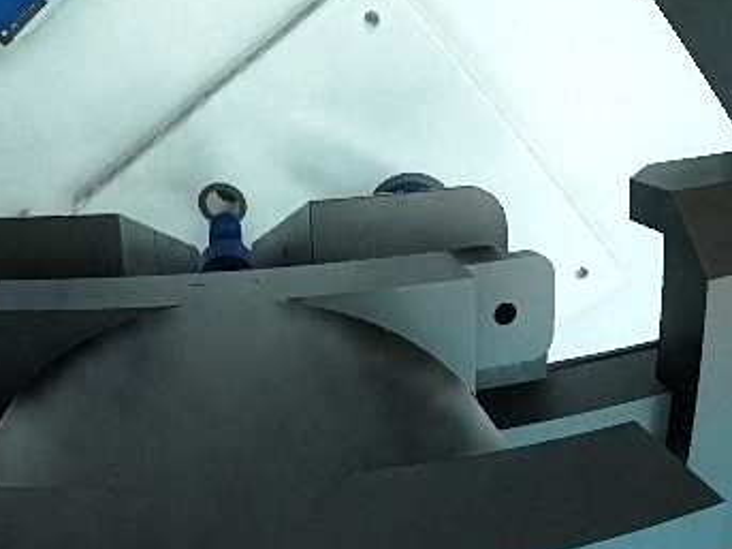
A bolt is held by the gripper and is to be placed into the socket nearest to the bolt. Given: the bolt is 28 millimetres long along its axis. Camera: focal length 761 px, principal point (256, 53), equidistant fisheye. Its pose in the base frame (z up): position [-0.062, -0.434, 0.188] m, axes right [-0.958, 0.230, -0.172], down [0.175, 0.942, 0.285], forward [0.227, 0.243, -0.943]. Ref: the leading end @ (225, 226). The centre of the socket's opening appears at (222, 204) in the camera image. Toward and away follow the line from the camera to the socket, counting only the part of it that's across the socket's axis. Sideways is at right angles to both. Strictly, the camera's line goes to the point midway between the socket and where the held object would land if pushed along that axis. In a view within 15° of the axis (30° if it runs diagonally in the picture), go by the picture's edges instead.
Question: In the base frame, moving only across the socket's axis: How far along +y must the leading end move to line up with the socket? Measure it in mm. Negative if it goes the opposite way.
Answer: -3
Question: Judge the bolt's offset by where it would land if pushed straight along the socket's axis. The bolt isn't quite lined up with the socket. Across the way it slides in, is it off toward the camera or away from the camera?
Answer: away
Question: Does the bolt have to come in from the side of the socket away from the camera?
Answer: Yes
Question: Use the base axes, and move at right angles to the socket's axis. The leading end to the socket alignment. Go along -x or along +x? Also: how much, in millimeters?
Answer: +x, 2 mm
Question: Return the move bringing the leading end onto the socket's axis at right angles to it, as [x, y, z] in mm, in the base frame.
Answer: [1.7, -2.7, 0.0]
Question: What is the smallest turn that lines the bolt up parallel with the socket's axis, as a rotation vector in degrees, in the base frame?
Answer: [-2, 14, 0]
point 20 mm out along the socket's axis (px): (204, 243)
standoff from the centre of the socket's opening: 7 mm
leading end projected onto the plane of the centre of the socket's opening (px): (231, 212)
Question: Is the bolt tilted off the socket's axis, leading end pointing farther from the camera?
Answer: yes
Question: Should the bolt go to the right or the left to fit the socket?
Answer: It should go to the left.
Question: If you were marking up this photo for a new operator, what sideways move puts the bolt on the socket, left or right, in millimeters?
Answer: Left, 3 mm
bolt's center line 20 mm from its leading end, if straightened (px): (207, 267)
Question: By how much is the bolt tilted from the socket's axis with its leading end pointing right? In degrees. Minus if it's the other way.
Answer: -10
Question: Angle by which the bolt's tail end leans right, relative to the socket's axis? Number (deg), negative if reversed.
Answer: +10
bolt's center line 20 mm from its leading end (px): (226, 262)
